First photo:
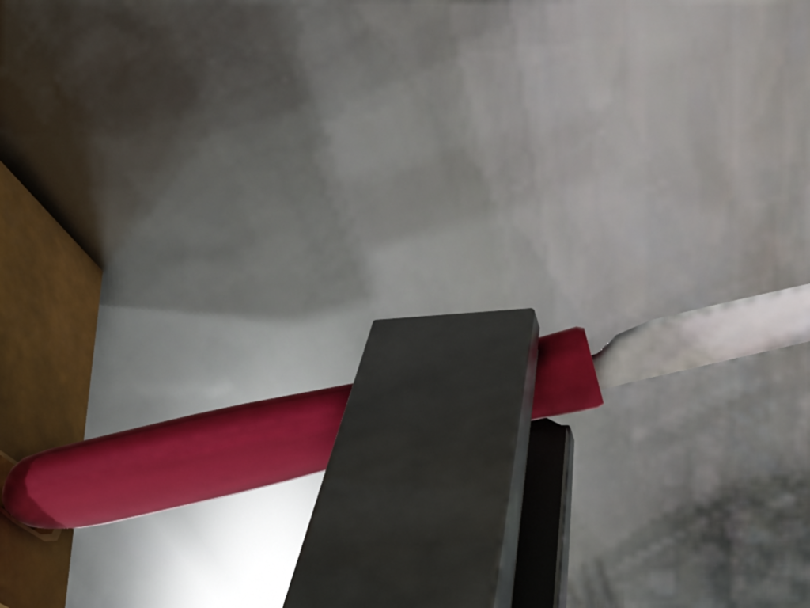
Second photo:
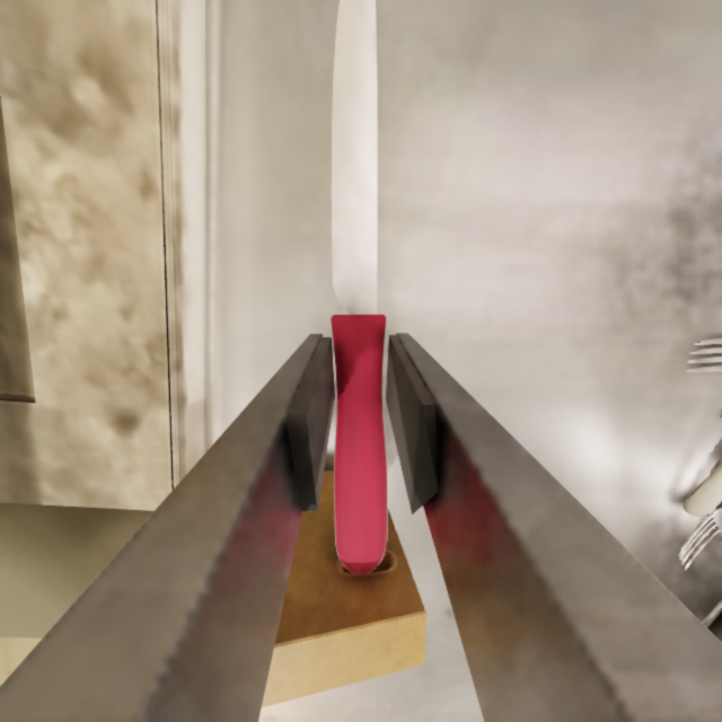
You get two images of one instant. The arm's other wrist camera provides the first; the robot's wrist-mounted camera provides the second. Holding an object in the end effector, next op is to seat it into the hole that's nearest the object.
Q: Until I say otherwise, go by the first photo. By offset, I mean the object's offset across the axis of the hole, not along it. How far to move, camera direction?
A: 4 mm away from the camera.
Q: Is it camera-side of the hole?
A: Yes.
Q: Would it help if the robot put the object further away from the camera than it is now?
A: Yes
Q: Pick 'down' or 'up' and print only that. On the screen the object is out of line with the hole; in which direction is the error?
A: down
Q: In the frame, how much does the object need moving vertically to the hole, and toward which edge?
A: 1 mm, toward the top edge
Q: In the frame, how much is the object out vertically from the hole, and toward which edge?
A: 1 mm, toward the bottom edge
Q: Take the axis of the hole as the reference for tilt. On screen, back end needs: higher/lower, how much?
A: Higher, 2°
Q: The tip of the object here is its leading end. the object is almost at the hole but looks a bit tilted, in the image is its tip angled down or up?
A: its tip is angled up.
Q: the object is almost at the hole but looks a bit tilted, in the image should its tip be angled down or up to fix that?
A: its tip should be angled down.
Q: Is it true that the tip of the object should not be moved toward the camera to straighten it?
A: No
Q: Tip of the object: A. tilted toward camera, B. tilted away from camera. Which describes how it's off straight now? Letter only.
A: B
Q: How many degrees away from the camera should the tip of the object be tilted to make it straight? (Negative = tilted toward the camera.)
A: -2°
